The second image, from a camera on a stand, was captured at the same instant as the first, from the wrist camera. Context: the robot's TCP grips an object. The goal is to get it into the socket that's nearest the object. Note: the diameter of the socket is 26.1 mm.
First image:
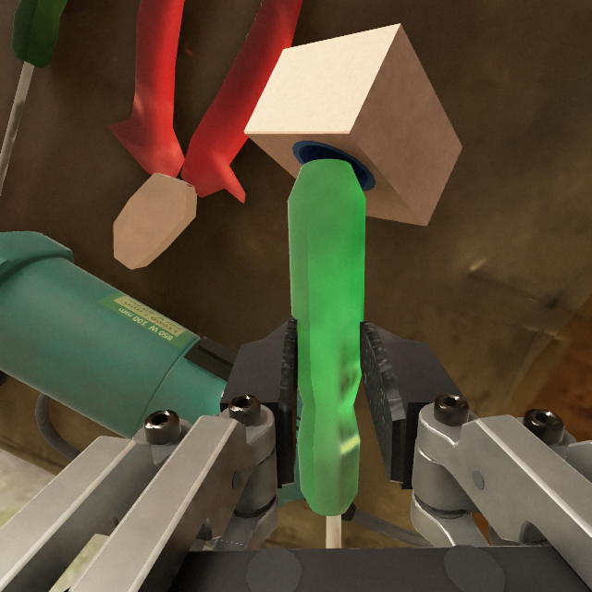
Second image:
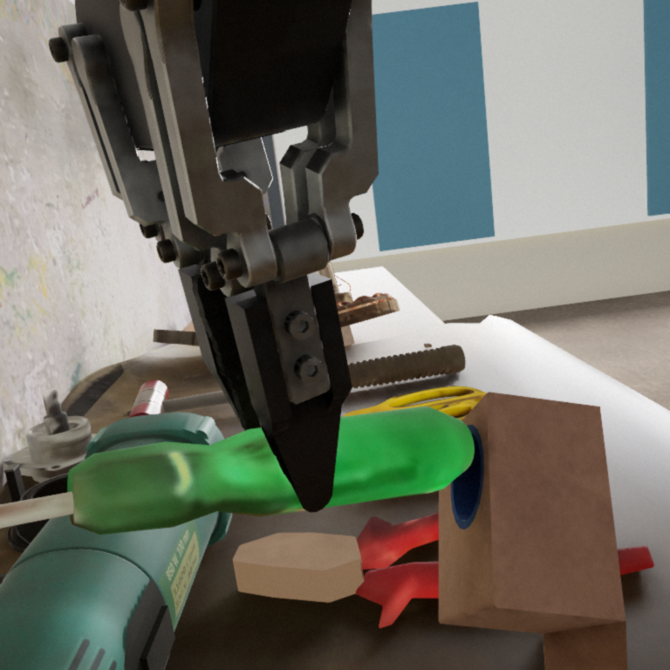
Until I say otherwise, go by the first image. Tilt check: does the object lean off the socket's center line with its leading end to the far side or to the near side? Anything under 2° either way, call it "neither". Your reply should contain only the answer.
neither
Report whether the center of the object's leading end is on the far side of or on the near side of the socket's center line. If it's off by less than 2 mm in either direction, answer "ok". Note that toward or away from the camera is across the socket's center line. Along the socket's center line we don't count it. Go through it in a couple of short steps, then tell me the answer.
The first image: leading end at x=326, y=167, socket at x=333, y=167
The second image: leading end at x=456, y=444, socket at x=466, y=476
Let g be the gap along the axis, d the offset away from the first image's camera, and s the offset to the right in the first image
s ≈ -2.3 mm
In the first image it looks 0.8 mm out along the axis: 0.93 g + 0.36 d = 0.8
In the second image it looks -8.9 mm across the axis (down is positive): 0.88 d + 0.48 s = -8.9
Solving: g = 4.3 mm, d = -8.9 mm
So: Near side
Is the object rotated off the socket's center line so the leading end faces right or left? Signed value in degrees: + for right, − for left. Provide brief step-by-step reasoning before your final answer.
Leading end at x=326, y=167
50 mm back along its center line: x=327, y=322
If it were straight, that would be at x=260, y=308
The difference has a component of 67.1 px right
At about 3.12 px/mm, that's 67.1 / 3.12 = 21.5 mm
Its back end leans asin(21.5 / 50) = 25° that way, so its leading end points left
So: -25
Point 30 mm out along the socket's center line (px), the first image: x=296, y=245
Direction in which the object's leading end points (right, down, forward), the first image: [-0.01, -1.00, 0.00]
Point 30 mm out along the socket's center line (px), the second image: x=368, y=464
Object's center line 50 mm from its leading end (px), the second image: x=308, y=466
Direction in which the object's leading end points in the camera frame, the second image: [0.87, -0.04, 0.48]
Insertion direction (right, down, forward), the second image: [0.99, 0.14, 0.09]
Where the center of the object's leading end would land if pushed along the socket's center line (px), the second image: x=470, y=446
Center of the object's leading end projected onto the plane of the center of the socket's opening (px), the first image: x=331, y=155
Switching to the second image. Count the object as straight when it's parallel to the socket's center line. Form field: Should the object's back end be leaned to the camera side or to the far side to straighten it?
The back end should be leaned 22° to the far side.
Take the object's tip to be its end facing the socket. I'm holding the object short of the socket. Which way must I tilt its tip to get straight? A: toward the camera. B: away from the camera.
A
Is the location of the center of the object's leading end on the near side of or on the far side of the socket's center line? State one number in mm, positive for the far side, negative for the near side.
-2.1
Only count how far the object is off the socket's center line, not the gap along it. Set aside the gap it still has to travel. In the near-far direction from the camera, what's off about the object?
It's too near the camera.
